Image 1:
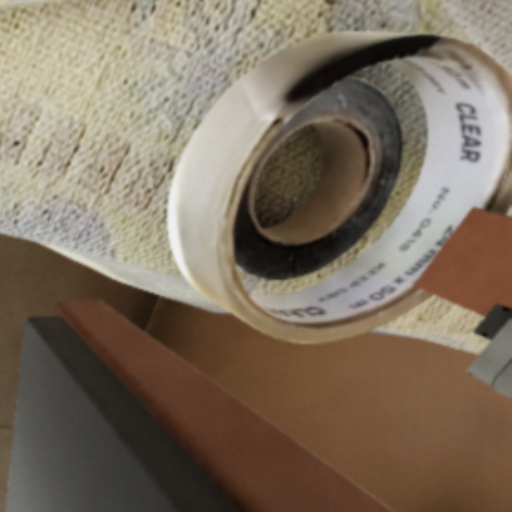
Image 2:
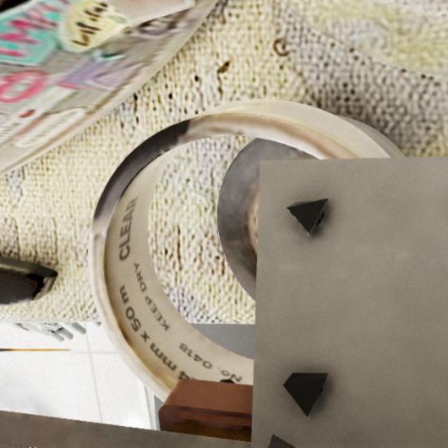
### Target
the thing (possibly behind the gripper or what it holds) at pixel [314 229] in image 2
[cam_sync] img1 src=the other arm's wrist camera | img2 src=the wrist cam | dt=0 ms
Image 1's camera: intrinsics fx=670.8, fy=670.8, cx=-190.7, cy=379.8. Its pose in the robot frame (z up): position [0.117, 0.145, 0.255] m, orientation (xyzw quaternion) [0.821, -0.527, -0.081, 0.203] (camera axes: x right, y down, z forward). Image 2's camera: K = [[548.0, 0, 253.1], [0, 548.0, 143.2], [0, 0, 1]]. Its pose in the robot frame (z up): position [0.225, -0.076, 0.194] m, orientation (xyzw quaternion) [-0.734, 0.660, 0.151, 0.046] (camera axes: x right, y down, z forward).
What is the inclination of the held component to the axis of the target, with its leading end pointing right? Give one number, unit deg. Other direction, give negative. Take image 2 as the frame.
-1

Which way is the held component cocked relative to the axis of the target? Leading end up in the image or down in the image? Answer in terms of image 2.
up

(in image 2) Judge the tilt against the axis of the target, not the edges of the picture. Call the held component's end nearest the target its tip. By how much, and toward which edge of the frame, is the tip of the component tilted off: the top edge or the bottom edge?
3° toward the top edge

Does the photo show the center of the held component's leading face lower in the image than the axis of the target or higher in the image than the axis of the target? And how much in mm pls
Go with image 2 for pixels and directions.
2.2 mm lower

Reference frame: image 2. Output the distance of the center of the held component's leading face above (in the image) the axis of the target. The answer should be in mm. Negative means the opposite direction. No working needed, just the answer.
-2.2

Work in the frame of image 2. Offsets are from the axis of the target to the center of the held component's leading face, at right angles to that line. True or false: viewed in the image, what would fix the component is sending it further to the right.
True
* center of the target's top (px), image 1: [309, 184]
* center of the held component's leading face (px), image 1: [303, 182]
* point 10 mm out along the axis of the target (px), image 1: [331, 188]
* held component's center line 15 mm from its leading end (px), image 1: [337, 192]
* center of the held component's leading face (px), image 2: [267, 243]
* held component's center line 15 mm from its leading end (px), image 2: [254, 261]
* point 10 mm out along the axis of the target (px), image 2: [308, 238]
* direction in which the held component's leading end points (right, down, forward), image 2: [0.27, -0.18, 0.95]
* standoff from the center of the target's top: 12.0 mm
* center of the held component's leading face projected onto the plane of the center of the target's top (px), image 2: [276, 232]
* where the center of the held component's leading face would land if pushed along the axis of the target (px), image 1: [278, 177]

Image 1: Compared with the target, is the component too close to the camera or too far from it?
Too close

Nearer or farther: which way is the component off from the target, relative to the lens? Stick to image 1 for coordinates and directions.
Nearer
